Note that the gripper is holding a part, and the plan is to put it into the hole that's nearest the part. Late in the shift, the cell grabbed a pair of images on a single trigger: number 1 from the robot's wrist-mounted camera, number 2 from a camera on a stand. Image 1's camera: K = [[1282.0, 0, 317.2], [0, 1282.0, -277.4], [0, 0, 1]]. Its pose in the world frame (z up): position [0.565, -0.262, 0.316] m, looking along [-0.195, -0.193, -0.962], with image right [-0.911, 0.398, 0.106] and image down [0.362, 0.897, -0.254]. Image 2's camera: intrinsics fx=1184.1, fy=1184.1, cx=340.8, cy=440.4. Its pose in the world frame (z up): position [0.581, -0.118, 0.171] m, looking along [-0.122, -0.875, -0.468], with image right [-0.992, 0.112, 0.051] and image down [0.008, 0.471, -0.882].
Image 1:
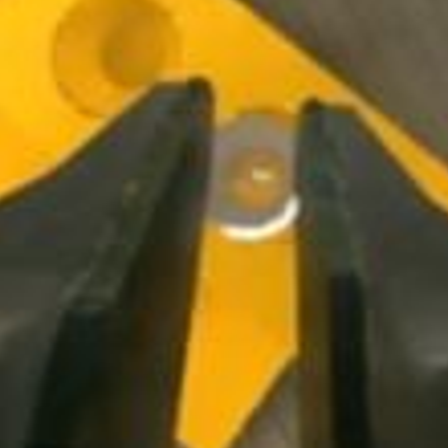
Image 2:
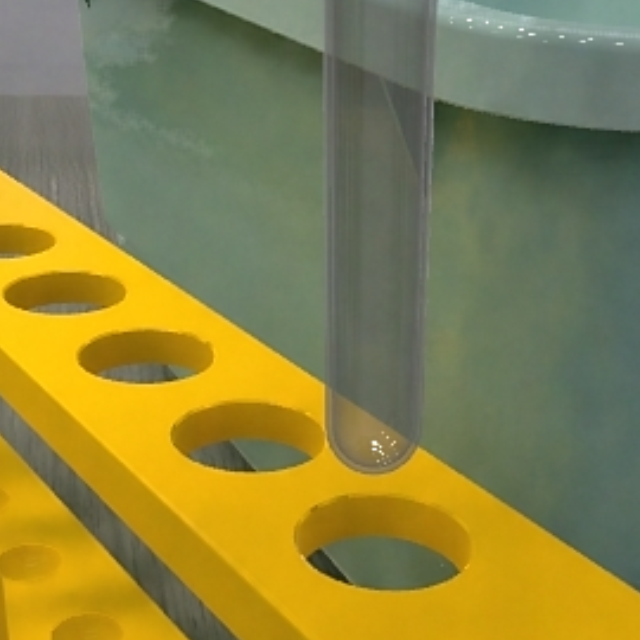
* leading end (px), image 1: (258, 178)
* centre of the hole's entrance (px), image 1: (268, 174)
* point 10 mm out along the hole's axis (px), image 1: (272, 179)
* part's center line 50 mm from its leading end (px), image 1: (253, 177)
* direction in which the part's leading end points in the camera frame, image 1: [-0.03, 0.34, 0.94]
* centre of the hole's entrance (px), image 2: (384, 538)
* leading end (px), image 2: (373, 471)
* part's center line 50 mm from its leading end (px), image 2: (379, 31)
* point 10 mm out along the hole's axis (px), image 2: (390, 467)
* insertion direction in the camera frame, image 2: [-0.05, 0.88, 0.47]
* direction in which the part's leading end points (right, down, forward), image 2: [0.00, 0.93, 0.37]
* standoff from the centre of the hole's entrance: 0.0090 m
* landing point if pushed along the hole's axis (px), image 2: (368, 534)
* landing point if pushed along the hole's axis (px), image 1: (255, 173)
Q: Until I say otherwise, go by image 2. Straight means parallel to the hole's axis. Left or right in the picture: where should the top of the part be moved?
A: Right
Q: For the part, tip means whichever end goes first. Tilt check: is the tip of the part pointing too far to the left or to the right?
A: right
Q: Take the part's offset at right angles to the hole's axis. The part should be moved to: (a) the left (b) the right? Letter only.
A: b
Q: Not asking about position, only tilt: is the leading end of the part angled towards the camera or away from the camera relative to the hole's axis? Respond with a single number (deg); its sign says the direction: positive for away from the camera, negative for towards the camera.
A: -6
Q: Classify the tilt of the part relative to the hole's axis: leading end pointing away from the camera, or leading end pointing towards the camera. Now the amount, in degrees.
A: towards, 6 deg
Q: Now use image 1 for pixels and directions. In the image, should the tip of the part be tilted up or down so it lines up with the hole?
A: up
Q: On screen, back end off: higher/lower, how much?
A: Higher, 5°
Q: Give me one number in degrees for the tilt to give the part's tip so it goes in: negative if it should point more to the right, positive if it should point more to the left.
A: +4°
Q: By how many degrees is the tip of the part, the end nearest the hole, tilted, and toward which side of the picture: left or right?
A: 4° to the right
